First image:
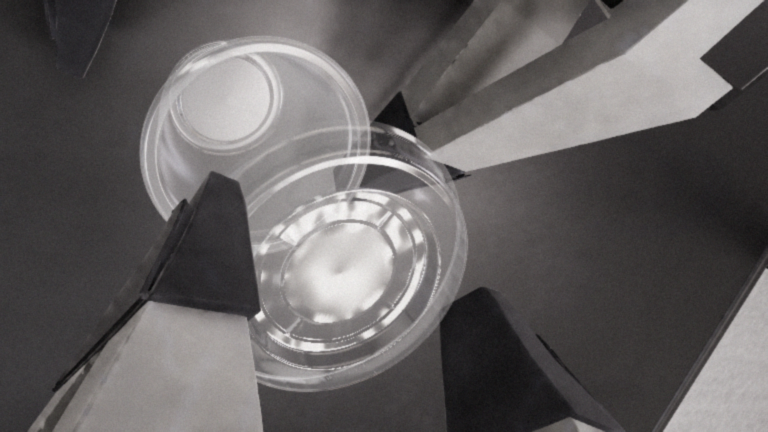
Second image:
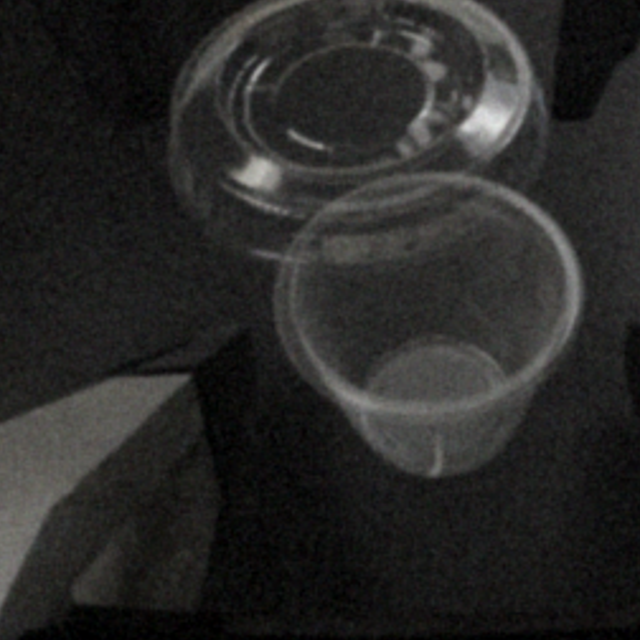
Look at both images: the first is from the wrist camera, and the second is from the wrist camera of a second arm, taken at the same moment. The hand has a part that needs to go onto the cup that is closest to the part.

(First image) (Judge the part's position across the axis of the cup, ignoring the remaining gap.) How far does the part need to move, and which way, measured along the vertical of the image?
8.2 mm toward the top

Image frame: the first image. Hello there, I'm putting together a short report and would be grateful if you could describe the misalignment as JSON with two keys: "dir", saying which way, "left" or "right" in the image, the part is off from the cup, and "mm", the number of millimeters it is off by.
{"dir": "right", "mm": 3.6}

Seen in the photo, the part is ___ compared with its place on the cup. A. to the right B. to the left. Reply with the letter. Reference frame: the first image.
A
